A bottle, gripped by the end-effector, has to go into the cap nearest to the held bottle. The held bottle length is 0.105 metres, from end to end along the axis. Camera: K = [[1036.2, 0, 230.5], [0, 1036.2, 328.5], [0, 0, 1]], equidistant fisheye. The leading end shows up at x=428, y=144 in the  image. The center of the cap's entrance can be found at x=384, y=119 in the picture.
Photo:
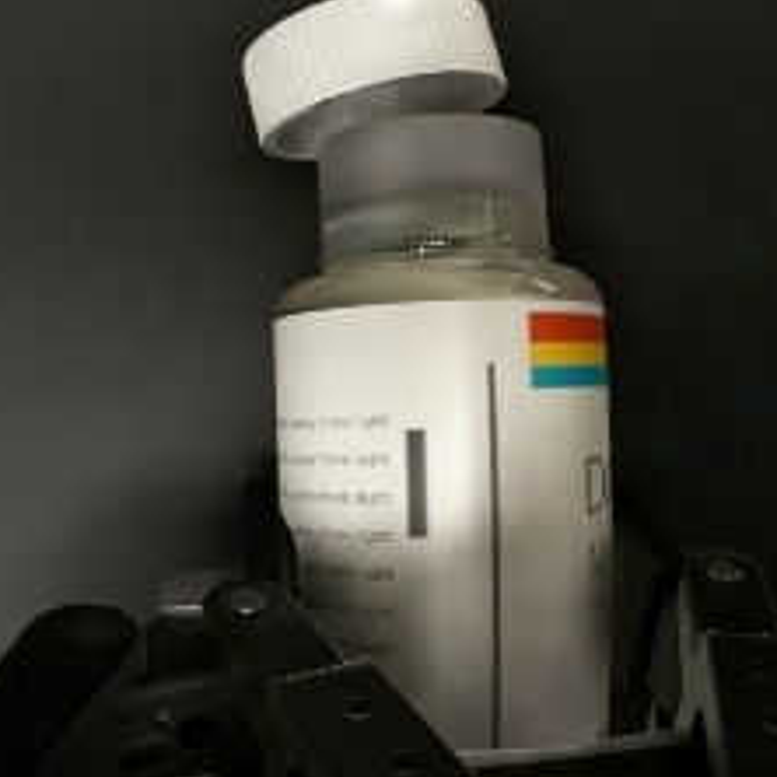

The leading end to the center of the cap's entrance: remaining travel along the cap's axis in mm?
6 mm
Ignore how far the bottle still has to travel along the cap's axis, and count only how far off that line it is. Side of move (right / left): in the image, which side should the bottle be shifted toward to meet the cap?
Left
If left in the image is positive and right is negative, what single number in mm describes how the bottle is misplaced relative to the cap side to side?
-6 mm
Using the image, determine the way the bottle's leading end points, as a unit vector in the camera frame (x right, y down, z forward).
[-0.03, -1.00, 0.08]
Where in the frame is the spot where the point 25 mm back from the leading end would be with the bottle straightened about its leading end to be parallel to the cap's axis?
x=468, y=300
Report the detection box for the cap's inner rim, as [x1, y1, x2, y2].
[276, 77, 491, 155]
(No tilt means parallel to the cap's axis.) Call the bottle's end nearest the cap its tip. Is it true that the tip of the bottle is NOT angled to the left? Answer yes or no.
yes
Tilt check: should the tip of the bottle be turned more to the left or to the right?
left
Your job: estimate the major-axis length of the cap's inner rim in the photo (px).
222
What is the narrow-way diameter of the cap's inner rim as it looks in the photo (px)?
58
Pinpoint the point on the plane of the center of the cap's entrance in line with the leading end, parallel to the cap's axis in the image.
x=419, y=110
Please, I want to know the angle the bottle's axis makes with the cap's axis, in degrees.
11
